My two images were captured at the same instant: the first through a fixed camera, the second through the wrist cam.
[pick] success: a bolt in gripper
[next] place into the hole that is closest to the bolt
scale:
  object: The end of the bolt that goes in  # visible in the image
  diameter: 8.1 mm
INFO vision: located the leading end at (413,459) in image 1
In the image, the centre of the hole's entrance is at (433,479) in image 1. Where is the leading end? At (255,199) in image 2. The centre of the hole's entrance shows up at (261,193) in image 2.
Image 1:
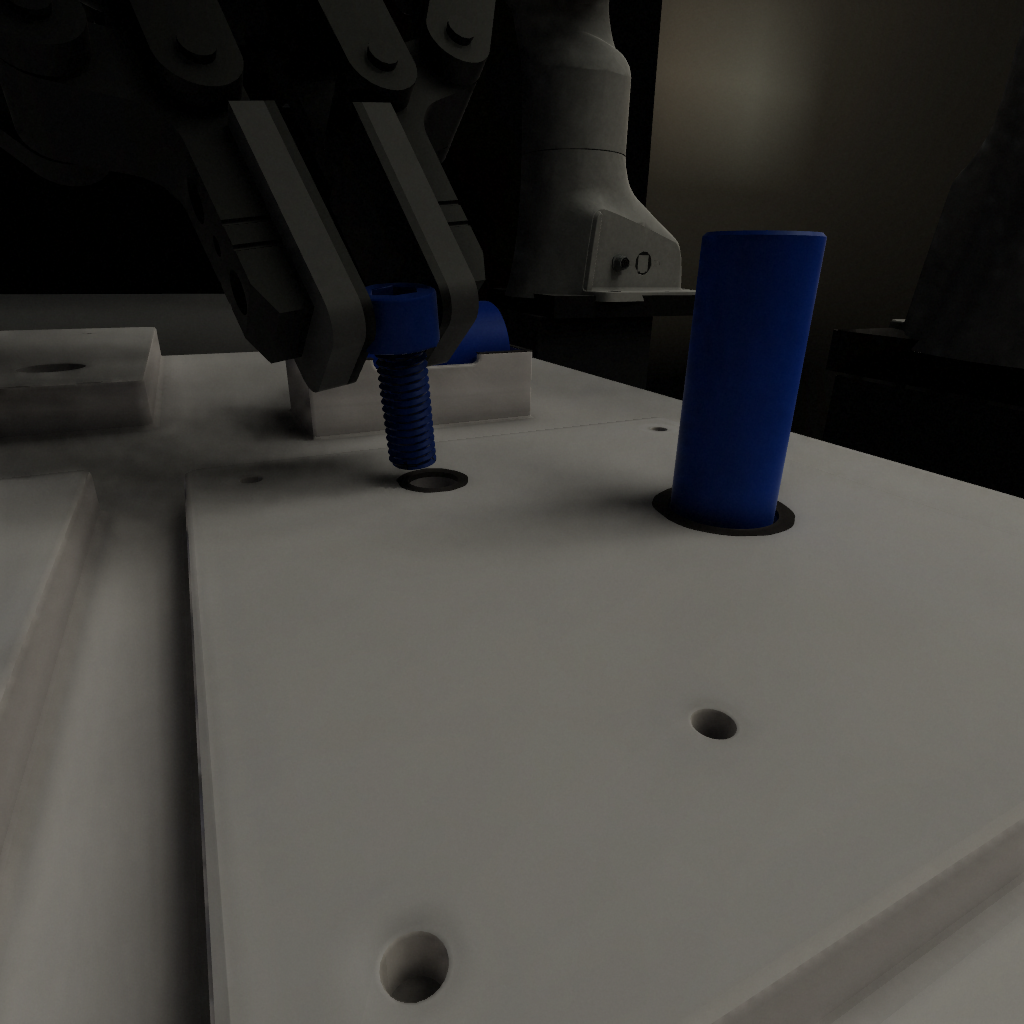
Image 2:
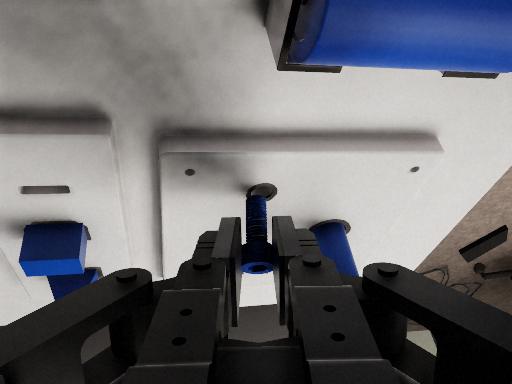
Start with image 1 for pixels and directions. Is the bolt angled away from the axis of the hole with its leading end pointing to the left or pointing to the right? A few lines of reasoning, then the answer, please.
Leading end at (413,459)
20 mm back along its center line: (399,345)
If it were straight, that would be at (407,341)
The difference has a component of 7.6 px to the left
At about 6.33 px/mm, that's 7.6 / 6.33 = 1.2 mm
Its tail end leans asin(1.2 / 20) = 3° that way, so its leading end points to the right
Answer: Right
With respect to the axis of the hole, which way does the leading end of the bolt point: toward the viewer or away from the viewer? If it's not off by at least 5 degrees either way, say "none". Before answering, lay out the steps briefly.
Leading end at (413,459)
20 mm back along its center line: (399,345)
If it were straight, that would be at (407,341)
The difference has a component of 2.4 px toward the viewer
At about 0.79 px/mm, that's 2.4 / 0.79 = 3.0 mm
Its tail end leans asin(3.0 / 20) = 9° that way, so its leading end points away from the viewer
Answer: Away
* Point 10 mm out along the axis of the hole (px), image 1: (431,424)
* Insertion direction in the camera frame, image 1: [-0.02, 0.93, 0.37]
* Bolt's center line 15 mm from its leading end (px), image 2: (256,234)
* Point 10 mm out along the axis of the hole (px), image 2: (265,213)
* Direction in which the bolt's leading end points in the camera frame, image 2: [-0.02, -0.86, 0.51]
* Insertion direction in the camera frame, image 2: [-0.15, -0.79, 0.59]
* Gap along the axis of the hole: 3.8 mm
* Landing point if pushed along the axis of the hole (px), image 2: (254,191)
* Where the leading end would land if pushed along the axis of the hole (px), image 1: (413,480)
